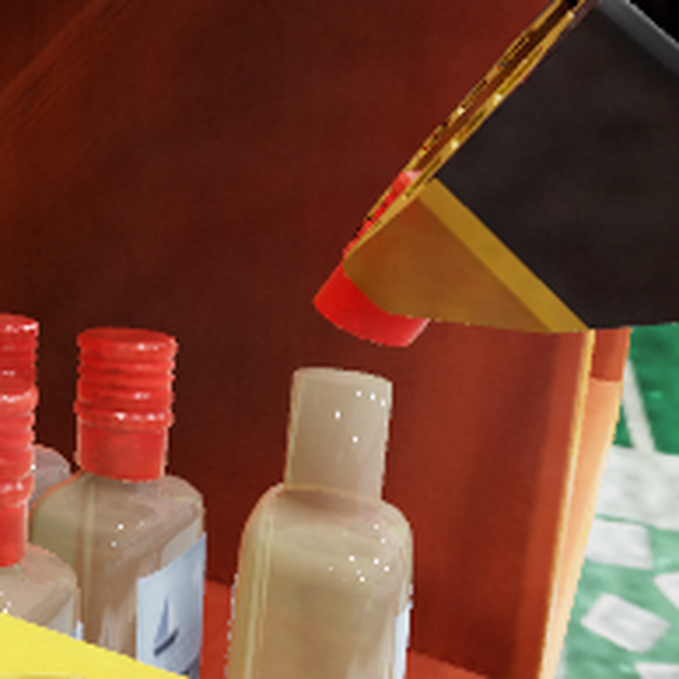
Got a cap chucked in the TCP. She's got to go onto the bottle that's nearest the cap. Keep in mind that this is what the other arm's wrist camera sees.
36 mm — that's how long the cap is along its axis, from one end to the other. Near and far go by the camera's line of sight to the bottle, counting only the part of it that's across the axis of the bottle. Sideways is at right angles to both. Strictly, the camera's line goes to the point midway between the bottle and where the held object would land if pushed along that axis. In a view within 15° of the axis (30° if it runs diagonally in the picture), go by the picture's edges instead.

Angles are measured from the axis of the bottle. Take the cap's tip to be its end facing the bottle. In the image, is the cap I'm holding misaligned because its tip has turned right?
No

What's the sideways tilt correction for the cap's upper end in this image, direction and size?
Left, 23.8°

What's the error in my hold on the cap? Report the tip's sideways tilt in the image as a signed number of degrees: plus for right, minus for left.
-23.8°

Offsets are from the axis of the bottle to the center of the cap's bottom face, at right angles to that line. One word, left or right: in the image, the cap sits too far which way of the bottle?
right

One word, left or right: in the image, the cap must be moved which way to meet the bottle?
left

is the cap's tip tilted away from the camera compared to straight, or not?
yes

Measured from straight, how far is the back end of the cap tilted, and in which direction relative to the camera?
14.3°, toward the camera
